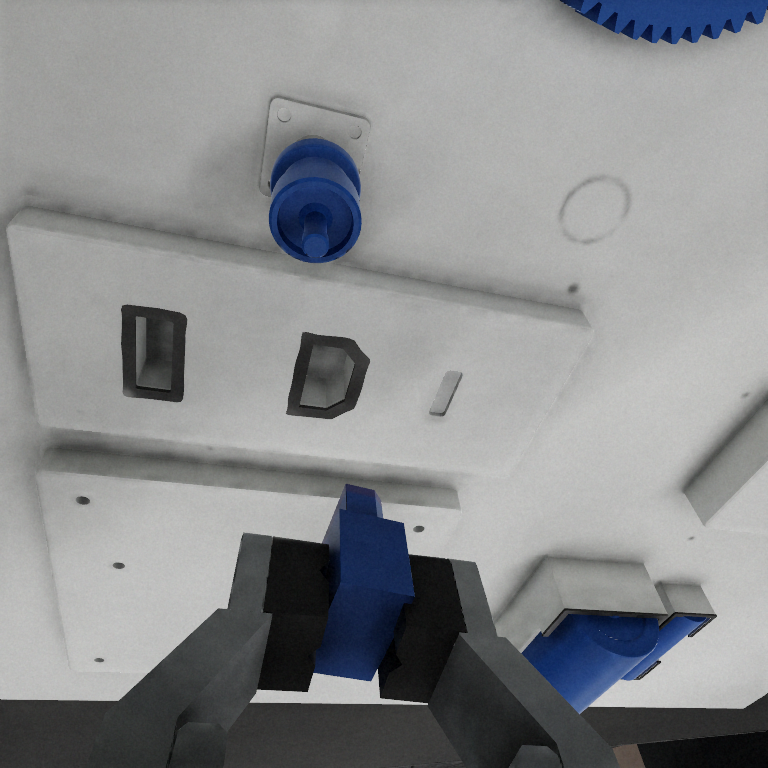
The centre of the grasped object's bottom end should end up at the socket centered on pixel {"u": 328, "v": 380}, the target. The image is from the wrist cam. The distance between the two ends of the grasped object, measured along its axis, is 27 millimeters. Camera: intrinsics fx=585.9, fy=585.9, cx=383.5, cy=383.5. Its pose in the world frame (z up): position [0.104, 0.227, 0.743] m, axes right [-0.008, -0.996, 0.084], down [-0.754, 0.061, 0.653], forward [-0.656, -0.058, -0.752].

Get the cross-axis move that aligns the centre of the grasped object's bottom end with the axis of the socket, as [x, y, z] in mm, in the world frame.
[12.1, 3.5, 0.0]
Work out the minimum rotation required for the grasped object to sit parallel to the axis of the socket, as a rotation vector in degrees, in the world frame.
[0, -12, 0]
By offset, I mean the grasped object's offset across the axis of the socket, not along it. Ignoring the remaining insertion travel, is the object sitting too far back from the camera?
Yes.
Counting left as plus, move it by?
3.9 mm
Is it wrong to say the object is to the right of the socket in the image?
No
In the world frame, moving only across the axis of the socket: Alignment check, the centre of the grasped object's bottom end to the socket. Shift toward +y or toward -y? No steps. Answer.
+y
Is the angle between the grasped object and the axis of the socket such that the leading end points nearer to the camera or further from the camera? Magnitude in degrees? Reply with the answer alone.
Further, 12°
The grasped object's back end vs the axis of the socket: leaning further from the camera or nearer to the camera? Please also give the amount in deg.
Nearer, 12°
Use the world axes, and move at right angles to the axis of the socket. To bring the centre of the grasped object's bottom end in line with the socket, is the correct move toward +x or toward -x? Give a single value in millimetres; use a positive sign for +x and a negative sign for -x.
12.1
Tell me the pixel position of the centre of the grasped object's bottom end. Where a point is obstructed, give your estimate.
(351, 519)
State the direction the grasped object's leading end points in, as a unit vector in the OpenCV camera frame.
[-0.08, -0.48, 0.87]
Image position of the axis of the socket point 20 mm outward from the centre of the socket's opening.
(329, 446)
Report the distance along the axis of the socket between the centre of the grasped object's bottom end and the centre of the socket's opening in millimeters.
29.1 mm
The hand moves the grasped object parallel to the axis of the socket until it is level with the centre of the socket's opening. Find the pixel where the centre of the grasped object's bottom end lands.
(346, 418)
